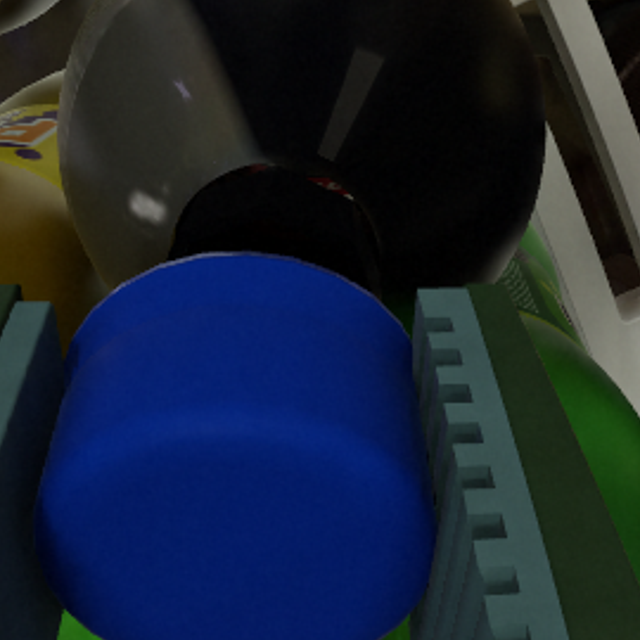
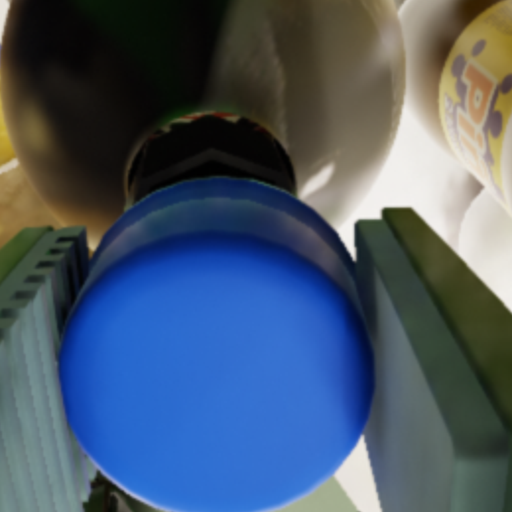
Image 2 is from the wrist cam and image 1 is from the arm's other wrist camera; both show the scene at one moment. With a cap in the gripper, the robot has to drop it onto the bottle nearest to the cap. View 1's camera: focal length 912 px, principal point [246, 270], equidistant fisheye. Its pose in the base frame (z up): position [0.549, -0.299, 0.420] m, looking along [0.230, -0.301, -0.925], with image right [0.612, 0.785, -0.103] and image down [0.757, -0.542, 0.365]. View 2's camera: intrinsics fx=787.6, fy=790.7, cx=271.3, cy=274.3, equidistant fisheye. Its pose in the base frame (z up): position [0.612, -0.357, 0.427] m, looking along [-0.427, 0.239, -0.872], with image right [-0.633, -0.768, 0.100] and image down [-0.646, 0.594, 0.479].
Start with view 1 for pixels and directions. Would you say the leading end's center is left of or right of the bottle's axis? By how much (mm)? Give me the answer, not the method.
0 mm
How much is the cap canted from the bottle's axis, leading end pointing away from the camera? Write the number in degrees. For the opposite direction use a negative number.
-9
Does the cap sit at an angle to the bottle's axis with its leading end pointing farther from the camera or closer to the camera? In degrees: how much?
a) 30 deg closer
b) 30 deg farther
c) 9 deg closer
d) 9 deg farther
c
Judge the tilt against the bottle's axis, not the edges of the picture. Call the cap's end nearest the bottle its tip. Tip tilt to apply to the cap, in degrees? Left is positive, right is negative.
-6°
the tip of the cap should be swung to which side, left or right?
right
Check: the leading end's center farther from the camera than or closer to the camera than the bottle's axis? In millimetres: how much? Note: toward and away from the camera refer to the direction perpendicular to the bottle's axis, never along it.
0 mm
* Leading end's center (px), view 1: [242, 410]
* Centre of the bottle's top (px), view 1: [262, 318]
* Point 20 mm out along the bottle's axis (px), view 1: [242, 415]
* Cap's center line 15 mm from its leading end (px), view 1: [235, 540]
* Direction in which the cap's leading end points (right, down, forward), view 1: [0.03, -0.52, 0.85]
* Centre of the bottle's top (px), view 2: [215, 240]
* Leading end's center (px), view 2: [221, 317]
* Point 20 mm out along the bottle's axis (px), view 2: [221, 321]
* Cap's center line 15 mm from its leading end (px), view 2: [216, 378]
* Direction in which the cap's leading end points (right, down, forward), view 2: [-0.02, -0.33, 0.94]
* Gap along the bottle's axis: 19 mm
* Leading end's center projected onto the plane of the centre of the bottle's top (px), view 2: [215, 240]
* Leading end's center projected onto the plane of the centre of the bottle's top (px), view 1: [262, 318]
